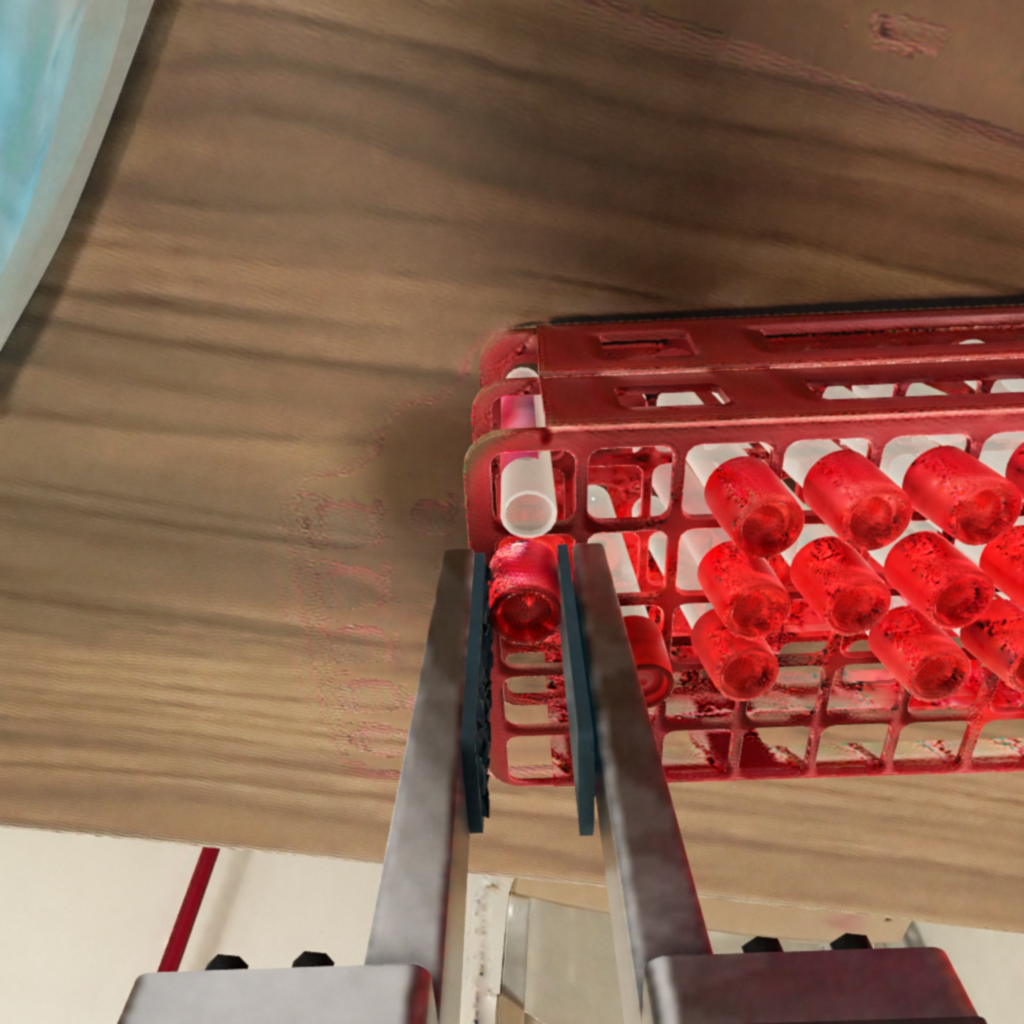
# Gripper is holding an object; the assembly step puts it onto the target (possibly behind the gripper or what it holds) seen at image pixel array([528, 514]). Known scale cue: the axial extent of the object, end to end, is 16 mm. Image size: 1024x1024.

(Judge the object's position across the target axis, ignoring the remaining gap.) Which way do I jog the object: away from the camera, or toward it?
toward
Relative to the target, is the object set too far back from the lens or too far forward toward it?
Too far back from the lens, 12.1 mm.
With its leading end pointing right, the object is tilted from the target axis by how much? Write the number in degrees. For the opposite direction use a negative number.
-0.2
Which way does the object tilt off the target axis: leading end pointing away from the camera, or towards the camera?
Away
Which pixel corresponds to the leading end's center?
(524, 569)
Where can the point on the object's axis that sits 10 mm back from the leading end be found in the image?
(525, 597)
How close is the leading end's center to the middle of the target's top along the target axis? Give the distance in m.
0.0015 m
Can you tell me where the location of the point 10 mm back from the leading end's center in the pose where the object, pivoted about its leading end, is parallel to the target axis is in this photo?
(525, 598)
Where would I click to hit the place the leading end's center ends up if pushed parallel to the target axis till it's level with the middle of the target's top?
(524, 565)
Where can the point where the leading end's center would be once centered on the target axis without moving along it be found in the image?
(529, 518)
